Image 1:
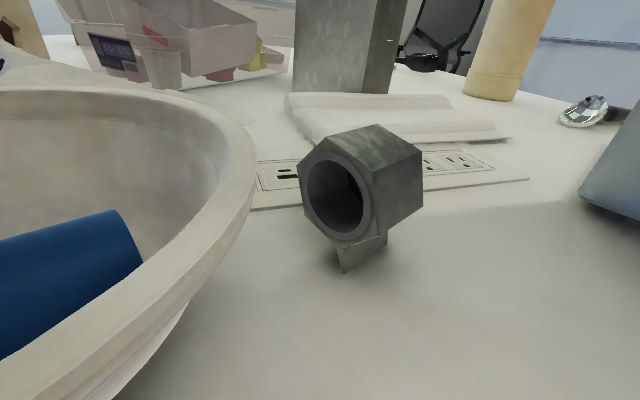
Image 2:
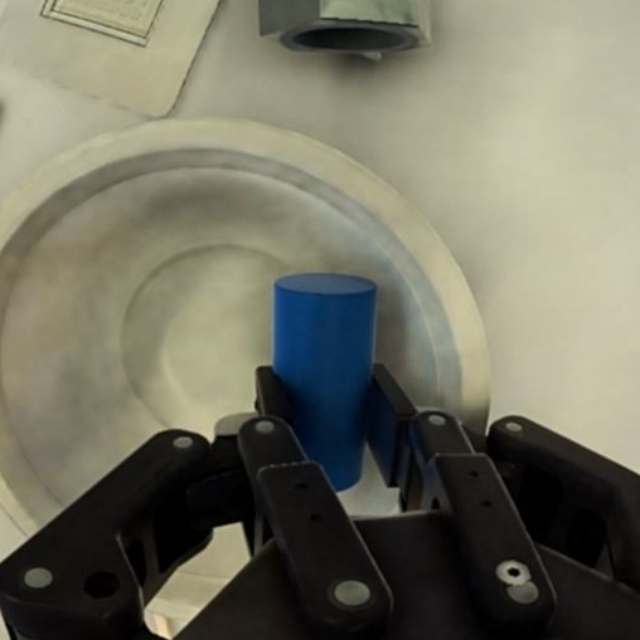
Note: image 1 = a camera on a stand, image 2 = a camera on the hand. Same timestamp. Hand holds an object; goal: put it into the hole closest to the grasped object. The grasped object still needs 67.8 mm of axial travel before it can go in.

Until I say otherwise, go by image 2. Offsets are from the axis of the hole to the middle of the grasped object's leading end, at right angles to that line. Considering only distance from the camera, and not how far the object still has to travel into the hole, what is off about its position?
It is too close to the camera
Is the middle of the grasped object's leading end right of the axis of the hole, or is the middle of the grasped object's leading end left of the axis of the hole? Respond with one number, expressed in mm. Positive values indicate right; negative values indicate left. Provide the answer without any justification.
-7
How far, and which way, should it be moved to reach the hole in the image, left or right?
7 mm right
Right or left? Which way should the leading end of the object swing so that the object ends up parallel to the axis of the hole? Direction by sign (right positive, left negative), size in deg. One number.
0
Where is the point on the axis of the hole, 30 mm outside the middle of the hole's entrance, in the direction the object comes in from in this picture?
(351, 146)
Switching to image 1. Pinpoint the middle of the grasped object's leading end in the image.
(136, 260)
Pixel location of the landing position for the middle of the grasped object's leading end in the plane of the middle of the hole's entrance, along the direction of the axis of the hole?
(321, 186)
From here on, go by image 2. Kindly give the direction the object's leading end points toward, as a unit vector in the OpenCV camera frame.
[-0.03, -0.95, -0.33]
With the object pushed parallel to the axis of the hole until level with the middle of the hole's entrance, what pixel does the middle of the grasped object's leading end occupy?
(324, 37)
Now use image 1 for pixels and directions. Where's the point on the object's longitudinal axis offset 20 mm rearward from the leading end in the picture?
(32, 301)
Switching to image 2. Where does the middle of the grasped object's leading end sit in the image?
(325, 282)
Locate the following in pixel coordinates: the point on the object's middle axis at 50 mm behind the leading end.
(318, 442)
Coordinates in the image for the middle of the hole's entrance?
(348, 39)
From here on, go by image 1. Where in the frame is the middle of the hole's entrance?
(332, 197)
